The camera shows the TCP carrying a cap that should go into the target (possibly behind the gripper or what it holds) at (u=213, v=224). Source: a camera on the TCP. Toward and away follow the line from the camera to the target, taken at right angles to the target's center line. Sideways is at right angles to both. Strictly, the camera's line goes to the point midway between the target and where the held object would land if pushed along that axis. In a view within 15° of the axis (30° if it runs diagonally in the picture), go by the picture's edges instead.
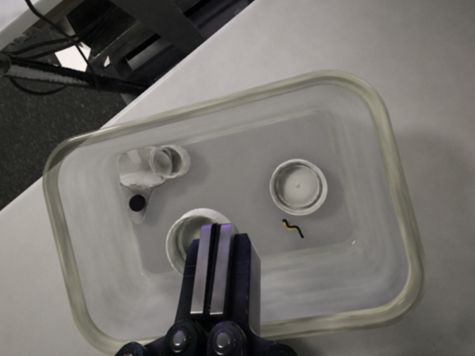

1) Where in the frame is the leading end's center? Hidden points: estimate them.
(205, 240)
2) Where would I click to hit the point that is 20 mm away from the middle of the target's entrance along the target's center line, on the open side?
(204, 239)
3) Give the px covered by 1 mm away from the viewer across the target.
2.0
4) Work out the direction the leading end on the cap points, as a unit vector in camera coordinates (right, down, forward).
[0.23, -0.07, 0.97]
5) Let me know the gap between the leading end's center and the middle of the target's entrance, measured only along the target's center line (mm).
3 mm
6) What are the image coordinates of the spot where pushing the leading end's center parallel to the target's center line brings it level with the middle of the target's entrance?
(206, 238)
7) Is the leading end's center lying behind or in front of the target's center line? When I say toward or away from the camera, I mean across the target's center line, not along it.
behind
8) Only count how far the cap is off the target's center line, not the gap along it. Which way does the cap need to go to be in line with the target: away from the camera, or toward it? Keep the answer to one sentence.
It needs to go toward the camera.
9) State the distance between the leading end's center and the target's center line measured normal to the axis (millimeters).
8 mm
